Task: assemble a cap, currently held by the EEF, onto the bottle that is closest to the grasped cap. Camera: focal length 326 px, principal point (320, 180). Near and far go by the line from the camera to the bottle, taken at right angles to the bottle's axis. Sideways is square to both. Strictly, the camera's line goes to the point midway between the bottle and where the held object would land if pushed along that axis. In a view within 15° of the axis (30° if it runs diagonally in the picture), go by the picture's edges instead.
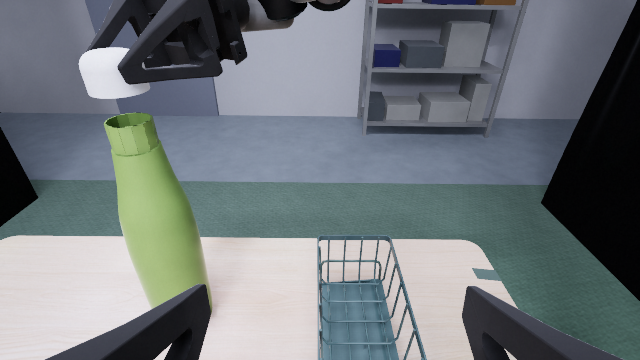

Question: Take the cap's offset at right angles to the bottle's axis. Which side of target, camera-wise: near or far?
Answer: Near.
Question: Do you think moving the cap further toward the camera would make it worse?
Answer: Yes
